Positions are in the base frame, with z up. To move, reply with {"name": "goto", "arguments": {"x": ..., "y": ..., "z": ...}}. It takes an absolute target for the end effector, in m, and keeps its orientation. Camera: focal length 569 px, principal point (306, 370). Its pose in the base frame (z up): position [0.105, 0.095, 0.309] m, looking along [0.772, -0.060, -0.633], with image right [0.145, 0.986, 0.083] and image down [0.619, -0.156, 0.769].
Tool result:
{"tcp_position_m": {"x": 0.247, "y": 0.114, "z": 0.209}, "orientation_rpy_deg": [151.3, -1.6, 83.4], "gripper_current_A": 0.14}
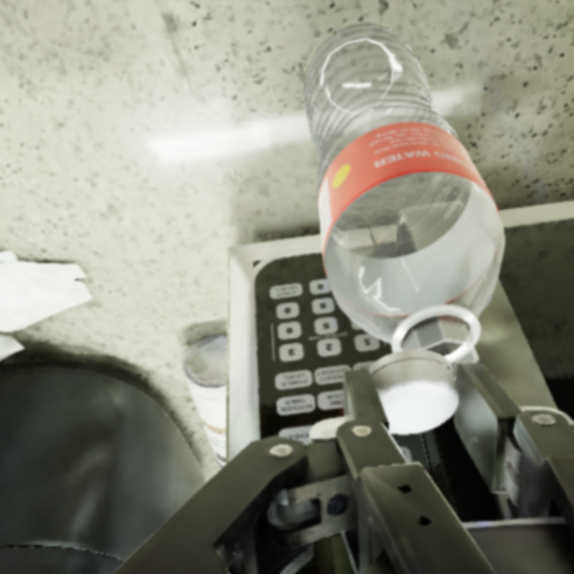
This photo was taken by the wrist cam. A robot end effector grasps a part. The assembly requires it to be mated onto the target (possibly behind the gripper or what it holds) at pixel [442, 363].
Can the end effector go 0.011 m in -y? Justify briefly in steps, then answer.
Now at {"x": 0.247, "y": 0.114, "z": 0.209}
Move by {"x": 0.000, "y": -0.011, "z": 0.000}
x: 0.247 + 0.000 = 0.247
y: 0.114 - 0.011 = 0.103
z: 0.209 + 0.000 = 0.209
So: {"name": "goto", "arguments": {"x": 0.247, "y": 0.103, "z": 0.209}}
